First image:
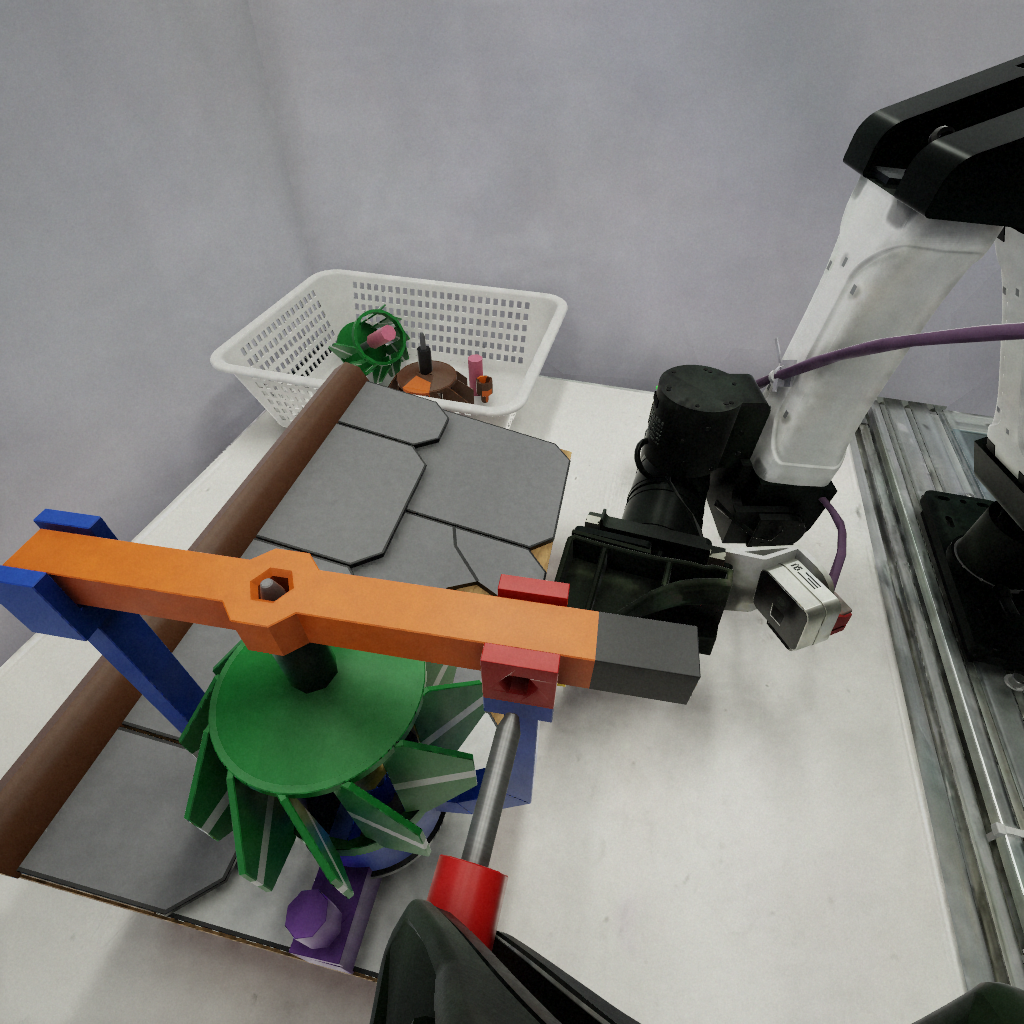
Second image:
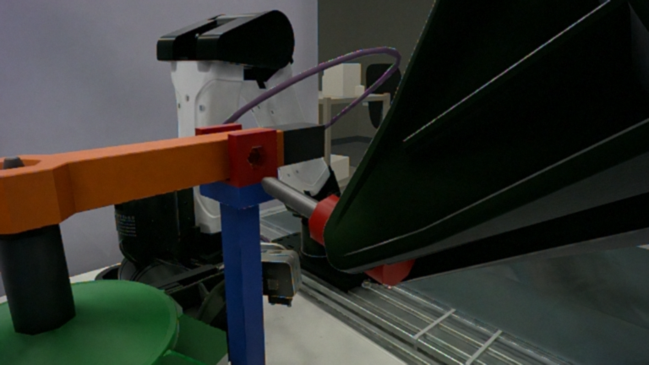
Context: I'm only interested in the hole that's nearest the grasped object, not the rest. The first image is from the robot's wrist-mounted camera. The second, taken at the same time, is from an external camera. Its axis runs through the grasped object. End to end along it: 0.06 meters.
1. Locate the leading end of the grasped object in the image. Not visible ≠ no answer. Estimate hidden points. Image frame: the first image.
[512, 714]
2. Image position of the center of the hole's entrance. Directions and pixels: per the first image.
[518, 685]
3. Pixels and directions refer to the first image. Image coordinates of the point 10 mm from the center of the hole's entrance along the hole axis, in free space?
[510, 726]
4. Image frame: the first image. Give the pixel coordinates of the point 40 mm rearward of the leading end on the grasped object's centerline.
[462, 909]
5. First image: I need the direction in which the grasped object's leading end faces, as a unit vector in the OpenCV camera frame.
[0.25, -0.78, 0.56]
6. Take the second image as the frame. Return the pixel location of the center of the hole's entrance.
[258, 157]
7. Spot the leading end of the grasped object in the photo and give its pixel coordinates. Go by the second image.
[264, 181]
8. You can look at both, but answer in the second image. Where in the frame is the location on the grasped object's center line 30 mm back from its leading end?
[322, 215]
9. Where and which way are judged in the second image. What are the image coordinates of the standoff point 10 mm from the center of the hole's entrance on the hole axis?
[277, 162]
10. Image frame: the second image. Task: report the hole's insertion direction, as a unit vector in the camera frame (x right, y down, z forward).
[-0.74, -0.19, 0.65]
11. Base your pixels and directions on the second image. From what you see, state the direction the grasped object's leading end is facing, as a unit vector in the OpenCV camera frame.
[-0.67, -0.34, 0.66]
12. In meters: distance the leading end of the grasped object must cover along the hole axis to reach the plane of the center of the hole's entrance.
0.0037 m
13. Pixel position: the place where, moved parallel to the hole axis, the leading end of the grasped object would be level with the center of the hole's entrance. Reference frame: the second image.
[257, 179]
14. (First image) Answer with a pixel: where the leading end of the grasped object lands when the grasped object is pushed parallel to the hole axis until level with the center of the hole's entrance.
[515, 700]
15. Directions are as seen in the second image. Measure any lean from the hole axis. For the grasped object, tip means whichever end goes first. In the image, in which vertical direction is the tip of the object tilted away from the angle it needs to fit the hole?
Up
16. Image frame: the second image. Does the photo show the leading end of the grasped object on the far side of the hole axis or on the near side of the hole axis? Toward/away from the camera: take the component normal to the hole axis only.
far side
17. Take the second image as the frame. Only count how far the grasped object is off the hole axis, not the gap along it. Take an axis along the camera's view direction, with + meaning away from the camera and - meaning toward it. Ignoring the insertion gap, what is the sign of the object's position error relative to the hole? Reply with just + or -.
+
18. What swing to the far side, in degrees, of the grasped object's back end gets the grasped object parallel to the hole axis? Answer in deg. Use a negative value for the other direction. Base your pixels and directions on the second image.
+1
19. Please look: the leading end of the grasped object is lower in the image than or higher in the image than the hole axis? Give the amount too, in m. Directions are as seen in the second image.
lower, 0.0074 m
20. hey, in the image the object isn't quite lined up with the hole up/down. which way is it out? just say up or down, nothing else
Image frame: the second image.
down
